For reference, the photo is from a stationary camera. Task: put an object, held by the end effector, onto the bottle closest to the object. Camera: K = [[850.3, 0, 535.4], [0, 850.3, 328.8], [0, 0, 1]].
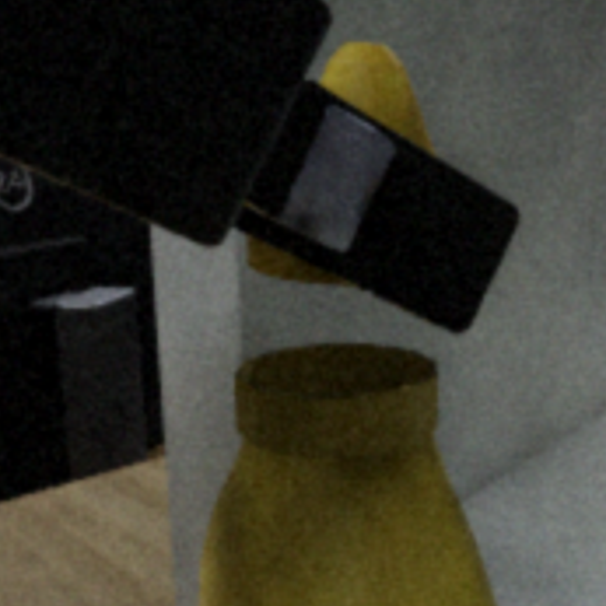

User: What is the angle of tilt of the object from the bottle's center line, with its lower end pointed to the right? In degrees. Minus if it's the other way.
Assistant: 0
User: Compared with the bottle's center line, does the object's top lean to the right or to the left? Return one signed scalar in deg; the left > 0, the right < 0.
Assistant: 0
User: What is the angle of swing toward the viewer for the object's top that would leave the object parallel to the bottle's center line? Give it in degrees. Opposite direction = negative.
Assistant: -1
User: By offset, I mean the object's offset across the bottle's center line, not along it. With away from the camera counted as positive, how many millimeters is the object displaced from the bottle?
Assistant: 7.4 mm
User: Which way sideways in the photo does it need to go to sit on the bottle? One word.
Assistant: left
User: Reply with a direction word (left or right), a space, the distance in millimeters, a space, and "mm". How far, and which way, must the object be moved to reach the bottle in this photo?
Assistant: left 4.6 mm
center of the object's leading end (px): (367, 263)
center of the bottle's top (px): (339, 367)
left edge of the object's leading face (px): (248, 262)
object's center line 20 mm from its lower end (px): (366, 142)
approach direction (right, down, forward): [-0.04, 0.97, 0.23]
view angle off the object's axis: 80°
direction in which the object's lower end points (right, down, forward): [-0.05, 0.97, 0.25]
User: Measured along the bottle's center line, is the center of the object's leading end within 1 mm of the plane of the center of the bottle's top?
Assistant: no
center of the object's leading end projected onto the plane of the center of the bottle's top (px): (367, 354)
